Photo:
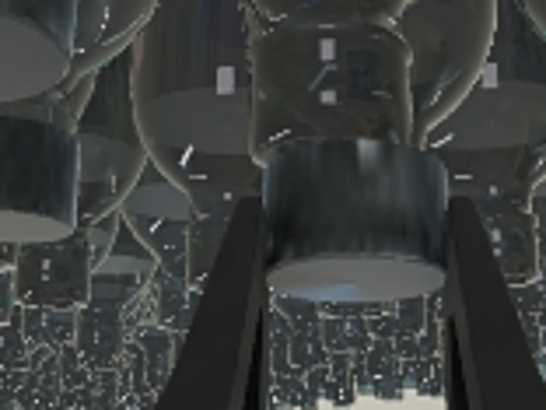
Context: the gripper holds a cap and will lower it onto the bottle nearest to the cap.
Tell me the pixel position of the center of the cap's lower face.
[355, 175]

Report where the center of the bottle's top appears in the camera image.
[330, 157]

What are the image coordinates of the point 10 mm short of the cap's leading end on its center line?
[355, 237]

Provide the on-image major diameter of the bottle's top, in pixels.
160

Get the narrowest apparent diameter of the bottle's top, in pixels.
48

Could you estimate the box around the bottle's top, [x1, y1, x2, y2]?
[251, 131, 410, 180]

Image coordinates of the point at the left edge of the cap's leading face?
[264, 175]

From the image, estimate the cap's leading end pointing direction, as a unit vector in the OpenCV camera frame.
[0.00, -0.94, 0.33]

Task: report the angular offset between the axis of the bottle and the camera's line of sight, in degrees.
72

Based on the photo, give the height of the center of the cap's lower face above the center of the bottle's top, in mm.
2.4

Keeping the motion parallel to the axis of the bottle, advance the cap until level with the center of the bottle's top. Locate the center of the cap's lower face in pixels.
[355, 160]

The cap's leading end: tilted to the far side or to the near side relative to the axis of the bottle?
far side

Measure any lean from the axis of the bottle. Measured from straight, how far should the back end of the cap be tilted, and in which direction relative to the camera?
4°, away from the camera
